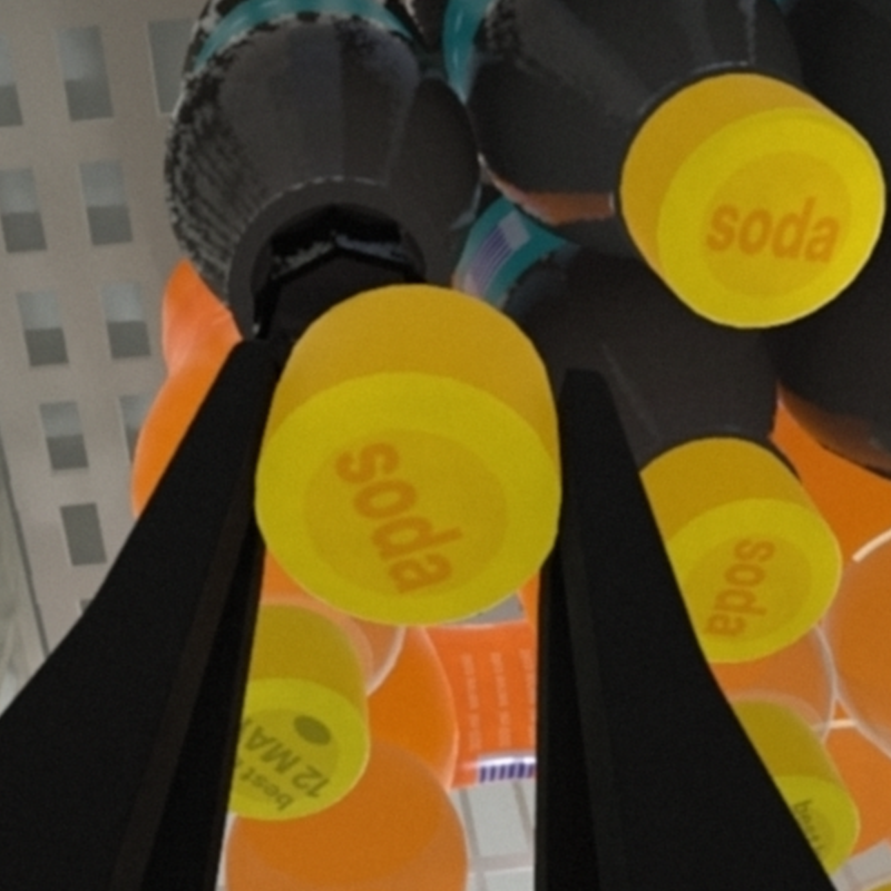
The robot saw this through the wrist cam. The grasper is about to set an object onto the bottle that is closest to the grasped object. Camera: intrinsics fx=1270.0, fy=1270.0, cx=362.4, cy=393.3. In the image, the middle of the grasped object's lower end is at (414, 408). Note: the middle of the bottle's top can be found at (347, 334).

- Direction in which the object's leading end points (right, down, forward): [0.08, -0.49, 0.87]
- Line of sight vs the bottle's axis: 24 deg
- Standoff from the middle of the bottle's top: 28 mm
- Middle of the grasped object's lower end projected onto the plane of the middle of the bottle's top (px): (388, 301)

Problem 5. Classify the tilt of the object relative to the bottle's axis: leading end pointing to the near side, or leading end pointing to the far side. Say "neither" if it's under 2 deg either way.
neither

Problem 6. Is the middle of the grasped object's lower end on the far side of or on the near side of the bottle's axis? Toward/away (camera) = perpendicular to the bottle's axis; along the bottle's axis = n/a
Near side

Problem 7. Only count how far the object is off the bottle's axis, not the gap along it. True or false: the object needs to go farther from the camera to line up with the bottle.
True

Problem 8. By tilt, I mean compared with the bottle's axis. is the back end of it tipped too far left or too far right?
left

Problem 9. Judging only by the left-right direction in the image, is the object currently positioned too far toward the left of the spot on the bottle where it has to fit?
No

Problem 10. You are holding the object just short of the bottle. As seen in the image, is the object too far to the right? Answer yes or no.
Yes
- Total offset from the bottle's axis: 7 mm
